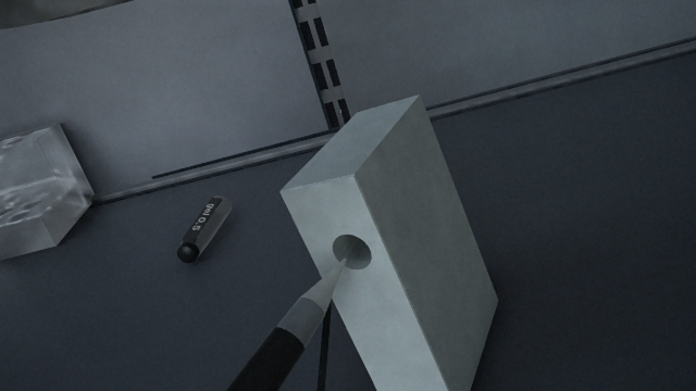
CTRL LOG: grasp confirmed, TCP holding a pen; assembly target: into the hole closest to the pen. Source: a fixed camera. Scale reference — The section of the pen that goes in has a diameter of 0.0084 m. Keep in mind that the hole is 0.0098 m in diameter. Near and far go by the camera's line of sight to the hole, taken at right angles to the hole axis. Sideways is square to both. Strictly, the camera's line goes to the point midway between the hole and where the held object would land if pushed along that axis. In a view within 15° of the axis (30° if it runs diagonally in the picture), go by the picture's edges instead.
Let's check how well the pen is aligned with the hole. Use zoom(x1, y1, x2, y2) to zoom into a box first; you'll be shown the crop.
zoom(260, 230, 400, 370)
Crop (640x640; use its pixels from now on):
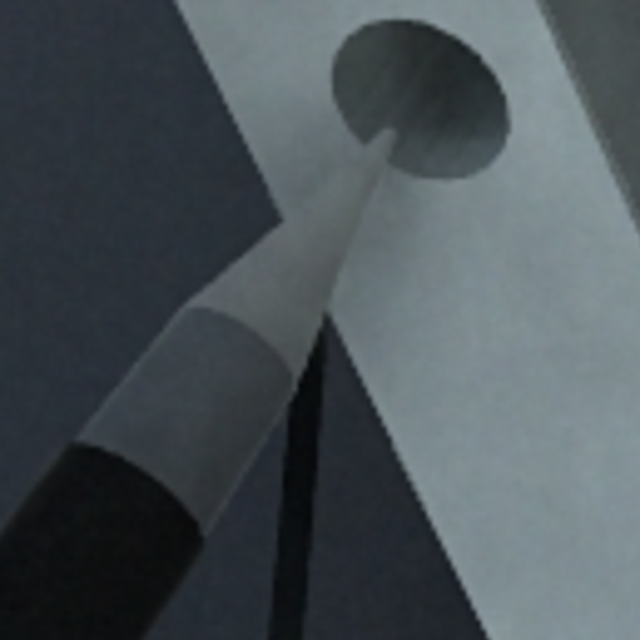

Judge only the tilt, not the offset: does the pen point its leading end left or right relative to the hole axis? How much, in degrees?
Right, 1°

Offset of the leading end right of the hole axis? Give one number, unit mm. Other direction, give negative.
-0.2

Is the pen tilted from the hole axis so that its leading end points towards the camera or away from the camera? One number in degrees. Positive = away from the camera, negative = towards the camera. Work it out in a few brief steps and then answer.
If it were straight, the pen would be seen about 43° from end-on
It's seen about 59° from end-on
Its back end leans 59 - 43 = 16° away from the camera, so its leading end points towards the camera
So: -16
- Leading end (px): (391, 132)
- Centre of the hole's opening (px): (419, 100)
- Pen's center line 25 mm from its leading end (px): (117, 519)
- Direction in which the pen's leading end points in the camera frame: [0.50, -0.65, 0.58]
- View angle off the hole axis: 42°
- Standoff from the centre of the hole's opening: 2.7 mm
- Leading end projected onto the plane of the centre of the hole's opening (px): (412, 102)
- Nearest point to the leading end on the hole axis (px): (399, 130)
